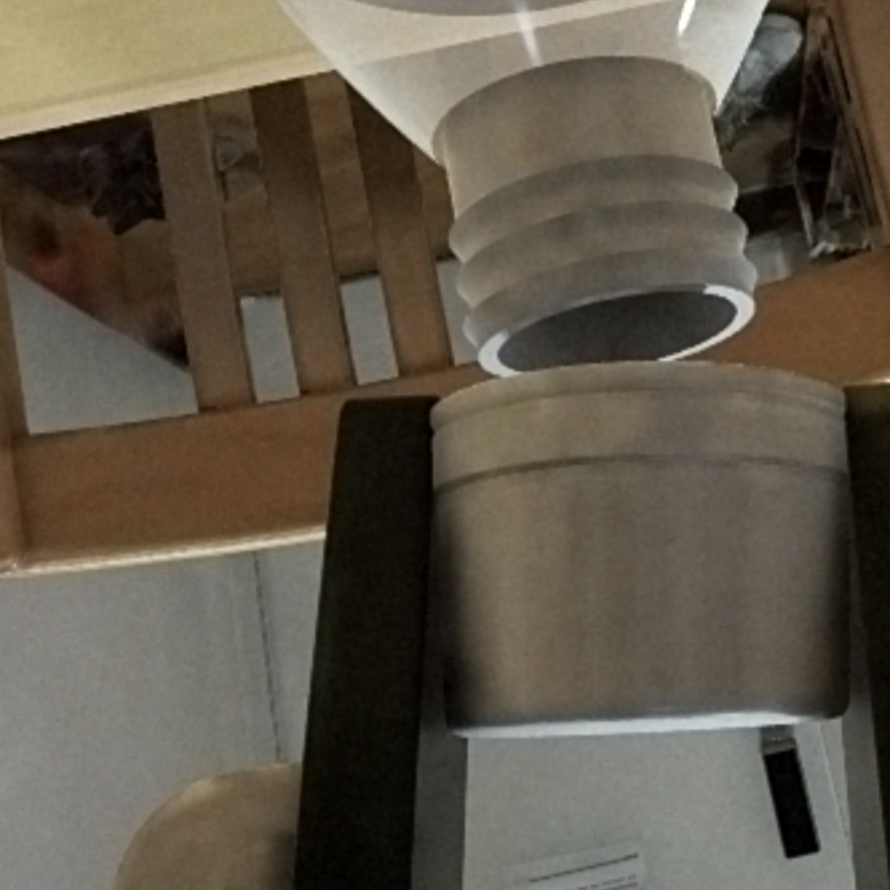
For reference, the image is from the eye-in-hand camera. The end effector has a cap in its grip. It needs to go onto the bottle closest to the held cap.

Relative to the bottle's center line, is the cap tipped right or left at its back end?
left
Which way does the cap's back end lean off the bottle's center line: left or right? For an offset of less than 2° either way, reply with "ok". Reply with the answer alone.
left
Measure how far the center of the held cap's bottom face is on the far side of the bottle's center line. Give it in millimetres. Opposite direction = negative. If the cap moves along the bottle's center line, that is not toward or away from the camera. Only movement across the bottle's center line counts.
-14
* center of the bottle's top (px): (618, 336)
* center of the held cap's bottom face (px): (642, 416)
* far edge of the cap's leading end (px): (650, 459)
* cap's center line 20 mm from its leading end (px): (649, 680)
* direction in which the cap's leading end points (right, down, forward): [-0.05, -0.95, 0.30]
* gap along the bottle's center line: 11 mm
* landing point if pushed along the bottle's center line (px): (615, 284)
